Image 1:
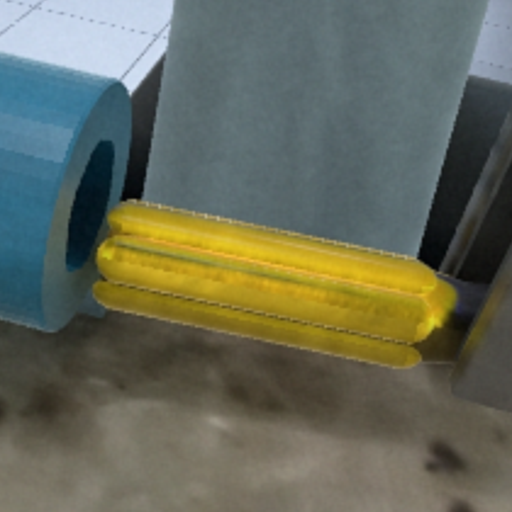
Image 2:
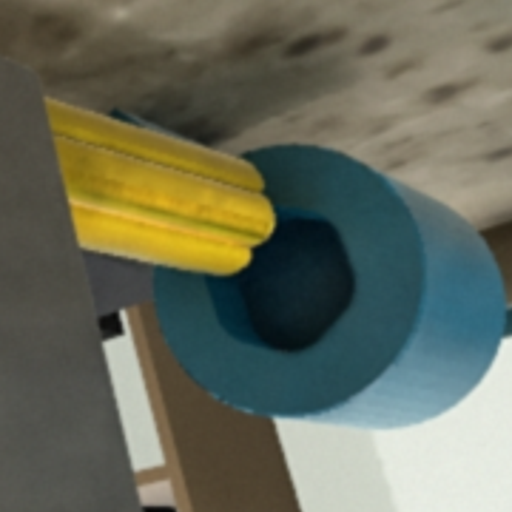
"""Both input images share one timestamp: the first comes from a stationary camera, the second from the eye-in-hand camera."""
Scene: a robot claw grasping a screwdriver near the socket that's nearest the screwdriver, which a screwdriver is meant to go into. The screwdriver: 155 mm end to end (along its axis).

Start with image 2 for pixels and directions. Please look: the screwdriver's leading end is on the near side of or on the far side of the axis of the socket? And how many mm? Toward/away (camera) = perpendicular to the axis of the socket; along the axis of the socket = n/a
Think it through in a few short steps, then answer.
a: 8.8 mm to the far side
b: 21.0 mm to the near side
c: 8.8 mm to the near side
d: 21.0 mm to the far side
Image 2: leading end at (225, 218), socket at (276, 277)
Image 1: leading end at (103, 249), socket at (91, 205)
Let g be the gap along the axis, d the offset away from image 2's camera, and s the offset downward in image 2
s ≈ -5.5 mm
In image 2 it looks 8.4 mm out along the axis: 0.43 g + 0.9 d + 0.03 s = 8.4
In image 1 it looks 3.5 mm out along the axis: 0.97 g + 0.23 d + 0.01 s = 3.5
Solving: g = 1.6 mm, d = 8.8 mm
Answer: a
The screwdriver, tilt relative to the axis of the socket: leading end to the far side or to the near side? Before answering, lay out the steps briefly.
If it were straight, the screwdriver would be seen about 29° from end-on
It's seen about 35° from end-on
Its rear end leans 35 - 29 = 6° to the far side, so its leading end points to the near side
Answer: near side
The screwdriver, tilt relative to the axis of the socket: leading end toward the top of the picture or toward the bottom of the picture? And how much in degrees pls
3° up
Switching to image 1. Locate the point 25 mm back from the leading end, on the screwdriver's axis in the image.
(265, 283)
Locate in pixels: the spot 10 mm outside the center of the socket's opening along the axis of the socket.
(158, 222)
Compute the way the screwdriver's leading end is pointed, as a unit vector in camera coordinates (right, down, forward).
[-0.98, -0.21, 0.00]
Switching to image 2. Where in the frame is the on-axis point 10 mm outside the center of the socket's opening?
(241, 266)
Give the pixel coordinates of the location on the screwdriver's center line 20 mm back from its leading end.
(134, 194)
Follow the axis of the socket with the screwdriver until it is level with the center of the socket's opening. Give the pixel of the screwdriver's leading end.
(230, 220)
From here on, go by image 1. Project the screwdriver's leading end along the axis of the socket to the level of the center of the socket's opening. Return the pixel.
(93, 246)
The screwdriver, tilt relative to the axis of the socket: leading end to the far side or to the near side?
near side
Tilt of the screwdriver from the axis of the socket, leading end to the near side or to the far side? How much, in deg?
6° to the near side
